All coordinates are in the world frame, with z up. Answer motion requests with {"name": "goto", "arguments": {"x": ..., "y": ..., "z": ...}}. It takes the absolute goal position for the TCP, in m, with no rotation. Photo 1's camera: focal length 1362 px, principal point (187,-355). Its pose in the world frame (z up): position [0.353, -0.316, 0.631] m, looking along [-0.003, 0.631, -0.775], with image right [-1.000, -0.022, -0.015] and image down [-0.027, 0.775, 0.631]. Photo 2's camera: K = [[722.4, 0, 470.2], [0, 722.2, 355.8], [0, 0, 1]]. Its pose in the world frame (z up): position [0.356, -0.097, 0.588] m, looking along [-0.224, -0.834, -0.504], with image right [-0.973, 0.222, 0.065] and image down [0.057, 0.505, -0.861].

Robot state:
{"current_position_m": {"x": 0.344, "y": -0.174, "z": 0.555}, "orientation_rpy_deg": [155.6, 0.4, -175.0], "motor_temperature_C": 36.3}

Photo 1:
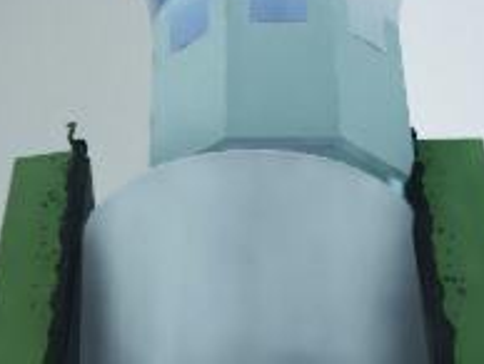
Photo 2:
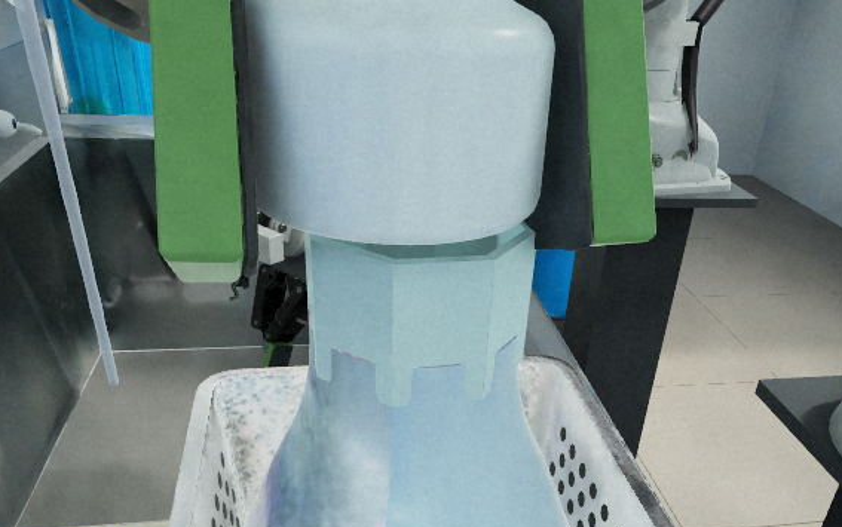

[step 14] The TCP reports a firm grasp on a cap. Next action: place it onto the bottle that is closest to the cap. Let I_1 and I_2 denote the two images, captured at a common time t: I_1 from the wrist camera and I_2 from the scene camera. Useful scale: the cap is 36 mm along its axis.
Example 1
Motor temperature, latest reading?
36.3 C

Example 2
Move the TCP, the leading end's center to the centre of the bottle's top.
{"name": "goto", "arguments": {"x": 0.341, "y": -0.174, "z": 0.552}}
